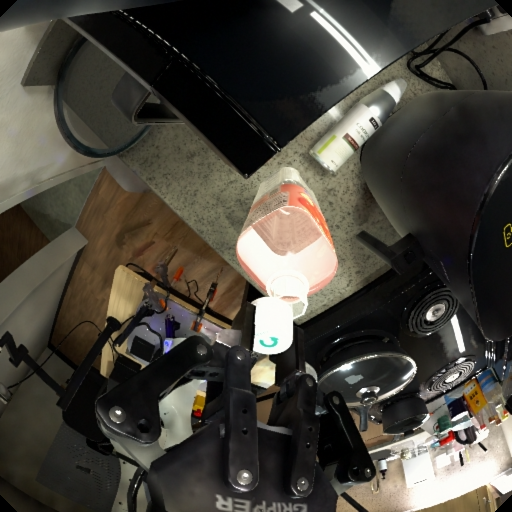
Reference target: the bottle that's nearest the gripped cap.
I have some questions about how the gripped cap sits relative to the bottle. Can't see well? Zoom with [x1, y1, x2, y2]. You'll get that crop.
[180, 220, 320, 360]
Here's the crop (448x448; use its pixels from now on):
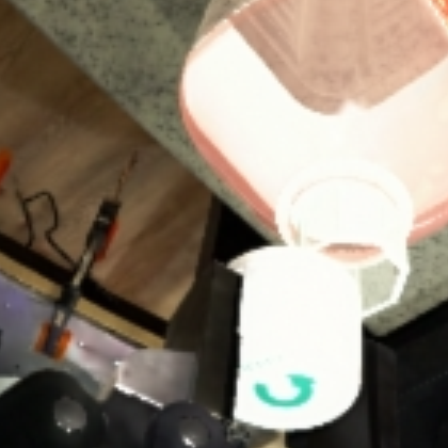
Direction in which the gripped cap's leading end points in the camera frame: [0.10, -0.49, 0.87]
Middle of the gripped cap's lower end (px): [286, 302]
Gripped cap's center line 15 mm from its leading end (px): [282, 354]
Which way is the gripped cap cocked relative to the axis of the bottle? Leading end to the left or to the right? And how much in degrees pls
0 deg
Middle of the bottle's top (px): [349, 278]
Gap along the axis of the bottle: 5.7 mm
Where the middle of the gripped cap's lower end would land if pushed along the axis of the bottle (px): [288, 283]
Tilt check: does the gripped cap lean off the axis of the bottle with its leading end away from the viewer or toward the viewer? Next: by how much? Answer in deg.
1 deg away
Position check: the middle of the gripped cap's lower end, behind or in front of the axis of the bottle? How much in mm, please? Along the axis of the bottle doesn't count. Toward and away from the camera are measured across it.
2.1 mm behind
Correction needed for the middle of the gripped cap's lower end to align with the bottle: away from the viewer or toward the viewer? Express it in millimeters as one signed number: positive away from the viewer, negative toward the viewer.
-2.1
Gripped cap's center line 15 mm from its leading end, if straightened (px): [282, 354]
